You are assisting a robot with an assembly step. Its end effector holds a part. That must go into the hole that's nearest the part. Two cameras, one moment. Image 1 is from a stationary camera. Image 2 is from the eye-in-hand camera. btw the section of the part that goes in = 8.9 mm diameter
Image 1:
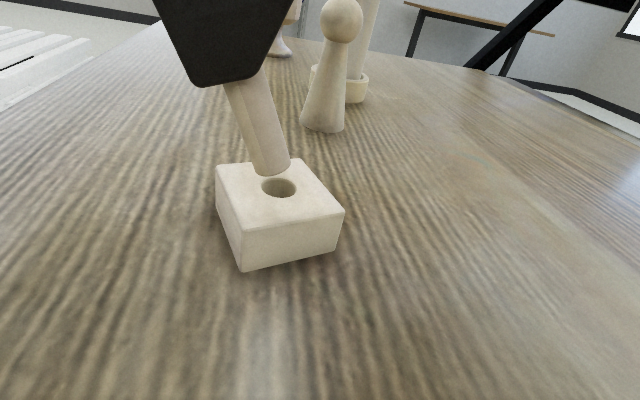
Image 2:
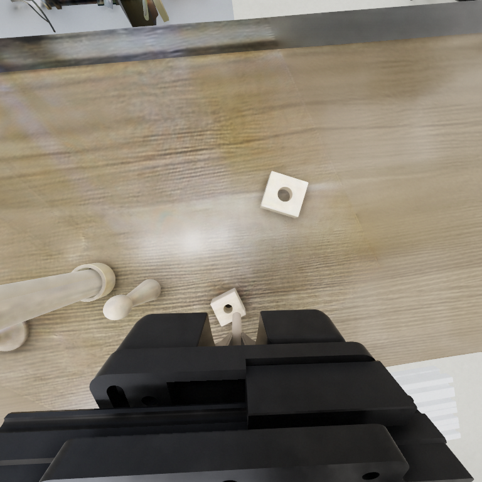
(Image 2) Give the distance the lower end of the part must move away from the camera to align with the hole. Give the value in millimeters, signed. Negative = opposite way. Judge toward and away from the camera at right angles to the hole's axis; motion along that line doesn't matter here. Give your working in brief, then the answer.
Image 2: leading end at (236, 315), hole at (228, 309)
Image 1: leading end at (273, 167), hole at (279, 186)
Let g be the gap along the axis, d the offset away from image 2's camera, and s the offset to the right in image 2
s ≈ 9.3 mm
In image 2 it looks 4.9 mm out along the axis: 0.38 g + 0.92 d - 0.06 s = 4.9
In image 1 it looks 4.2 mm out along the axis: 0.84 g + 0.03 d - 0.55 s = 4.2
Solving: g = 11.0 mm, d = 1.4 mm
=> -1.4

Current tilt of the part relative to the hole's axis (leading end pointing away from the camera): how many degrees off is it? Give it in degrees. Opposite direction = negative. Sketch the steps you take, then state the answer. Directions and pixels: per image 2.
Leading end at (236, 315)
30 mm back along its center line: (236, 343)
If it were straight, that would be at (236, 331)
The difference has a component of 13.2 px further from the camera
At about 1.2 px/mm, that's 13.2 / 1.2 = 11.0 mm
Its back end leans asin(11.0 / 30) = 22° that way, so its leading end points nearer to the camera
=> -22
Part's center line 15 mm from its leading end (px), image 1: (254, 107)
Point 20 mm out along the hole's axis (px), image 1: (287, 119)
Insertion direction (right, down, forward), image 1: [-0.18, 0.81, 0.56]
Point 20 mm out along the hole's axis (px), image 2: (227, 317)
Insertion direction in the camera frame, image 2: [-0.03, 0.01, 1.00]
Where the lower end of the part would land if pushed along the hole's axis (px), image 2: (236, 310)
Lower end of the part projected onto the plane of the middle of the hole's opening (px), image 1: (269, 204)
